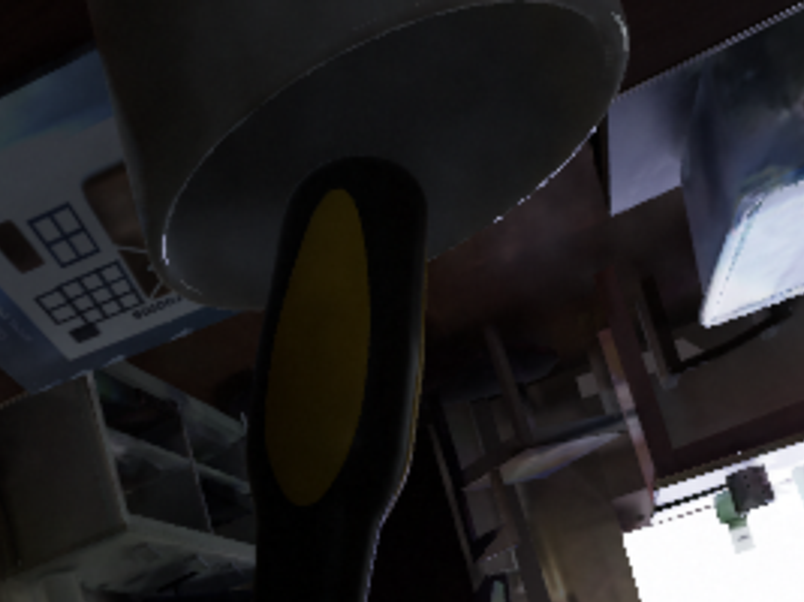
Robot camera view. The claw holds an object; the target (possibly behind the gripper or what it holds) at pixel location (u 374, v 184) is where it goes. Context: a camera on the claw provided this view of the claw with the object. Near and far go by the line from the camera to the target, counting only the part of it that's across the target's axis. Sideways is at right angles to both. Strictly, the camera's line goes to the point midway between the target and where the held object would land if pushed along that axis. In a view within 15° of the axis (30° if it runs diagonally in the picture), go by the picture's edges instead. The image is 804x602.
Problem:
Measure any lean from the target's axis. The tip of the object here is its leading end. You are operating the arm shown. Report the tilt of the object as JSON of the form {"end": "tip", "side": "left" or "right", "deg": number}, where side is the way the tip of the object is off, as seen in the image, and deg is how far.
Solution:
{"end": "tip", "side": "right", "deg": 20}
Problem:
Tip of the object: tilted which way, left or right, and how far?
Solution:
20° to the right
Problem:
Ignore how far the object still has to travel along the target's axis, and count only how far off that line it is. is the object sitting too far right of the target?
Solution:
no
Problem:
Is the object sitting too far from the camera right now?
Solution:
No
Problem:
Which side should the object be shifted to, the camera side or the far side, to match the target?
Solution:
The far side, 8.9 mm.
